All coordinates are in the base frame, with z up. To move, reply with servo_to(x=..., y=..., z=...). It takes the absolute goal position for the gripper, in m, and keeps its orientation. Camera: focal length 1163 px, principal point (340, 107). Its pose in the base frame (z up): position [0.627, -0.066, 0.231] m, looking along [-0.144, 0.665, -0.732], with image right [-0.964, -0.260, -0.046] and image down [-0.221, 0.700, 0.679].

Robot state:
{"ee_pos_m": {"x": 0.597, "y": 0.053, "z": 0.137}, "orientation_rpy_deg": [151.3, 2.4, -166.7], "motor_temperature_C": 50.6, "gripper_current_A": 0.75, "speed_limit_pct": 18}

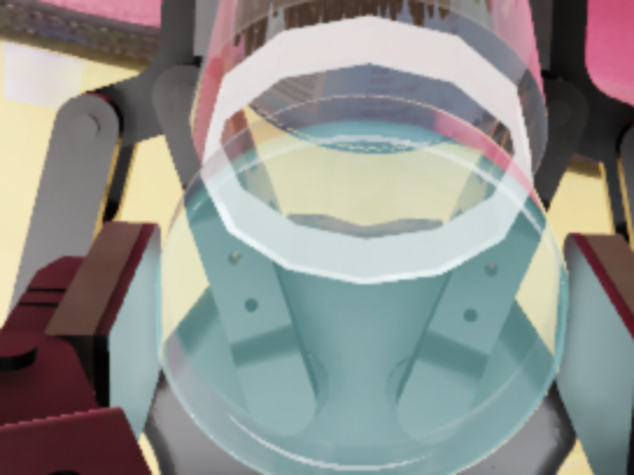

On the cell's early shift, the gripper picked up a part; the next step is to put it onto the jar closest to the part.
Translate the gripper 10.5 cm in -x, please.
servo_to(x=0.492, y=0.053, z=0.137)
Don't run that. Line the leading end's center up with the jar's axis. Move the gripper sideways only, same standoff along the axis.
servo_to(x=0.598, y=0.049, z=0.137)
